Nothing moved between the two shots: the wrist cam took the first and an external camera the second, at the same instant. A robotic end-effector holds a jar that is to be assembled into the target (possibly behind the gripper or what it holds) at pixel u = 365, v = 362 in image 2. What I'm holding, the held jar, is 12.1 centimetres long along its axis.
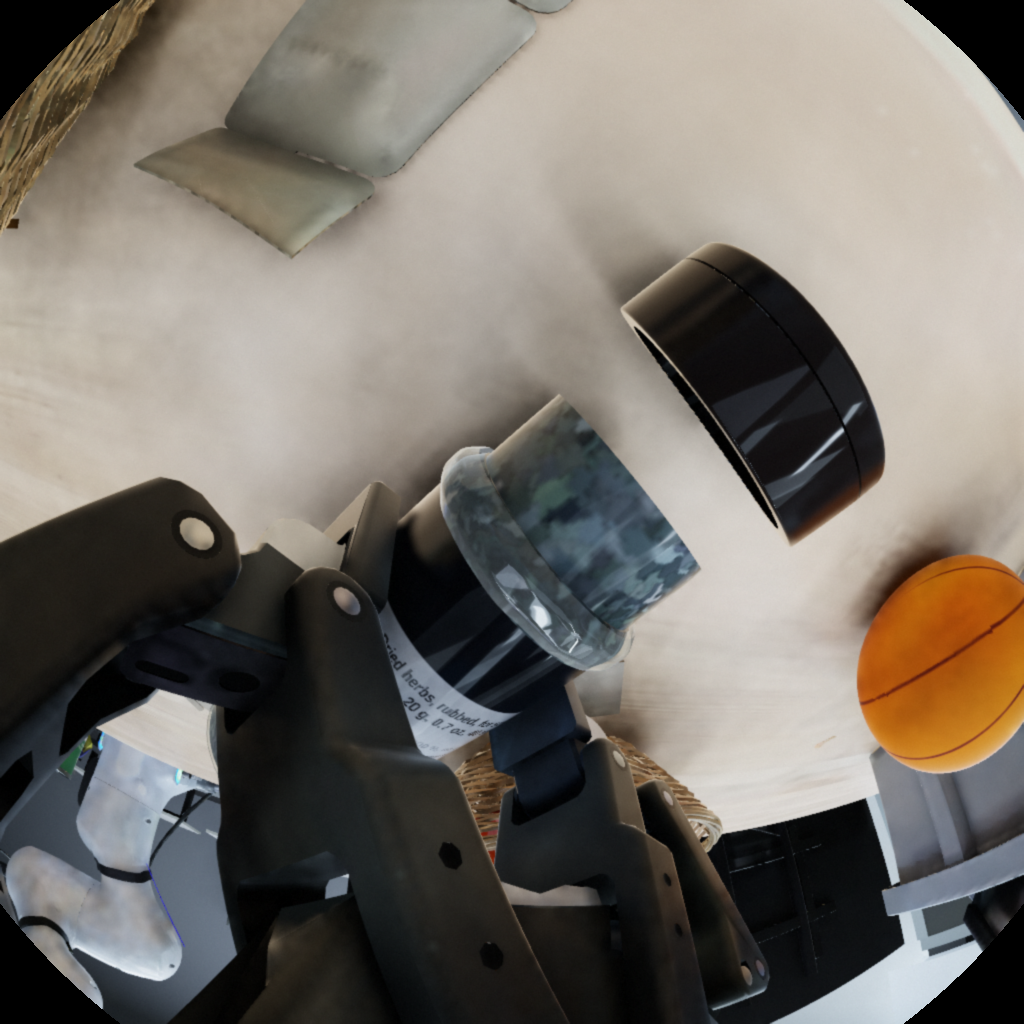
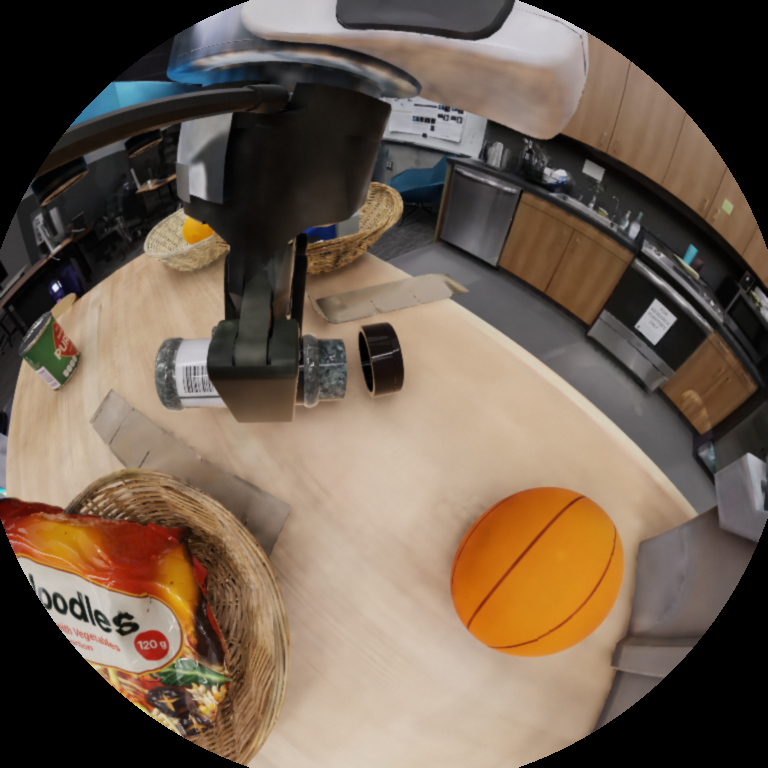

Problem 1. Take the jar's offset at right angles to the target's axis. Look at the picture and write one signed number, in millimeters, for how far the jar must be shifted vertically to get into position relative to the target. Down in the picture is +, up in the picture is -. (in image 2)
-1.8 mm

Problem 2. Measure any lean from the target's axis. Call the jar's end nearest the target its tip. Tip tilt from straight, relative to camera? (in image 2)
7° away from the camera.

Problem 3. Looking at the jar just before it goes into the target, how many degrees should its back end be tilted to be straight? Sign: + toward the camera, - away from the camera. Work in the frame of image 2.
-7°

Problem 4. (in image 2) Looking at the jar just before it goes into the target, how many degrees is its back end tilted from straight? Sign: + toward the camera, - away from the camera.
+7°

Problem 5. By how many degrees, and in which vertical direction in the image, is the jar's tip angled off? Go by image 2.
10° down

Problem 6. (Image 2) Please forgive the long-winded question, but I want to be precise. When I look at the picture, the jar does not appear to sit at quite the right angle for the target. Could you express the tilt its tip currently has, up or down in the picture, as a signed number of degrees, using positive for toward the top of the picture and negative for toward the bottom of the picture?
-10°
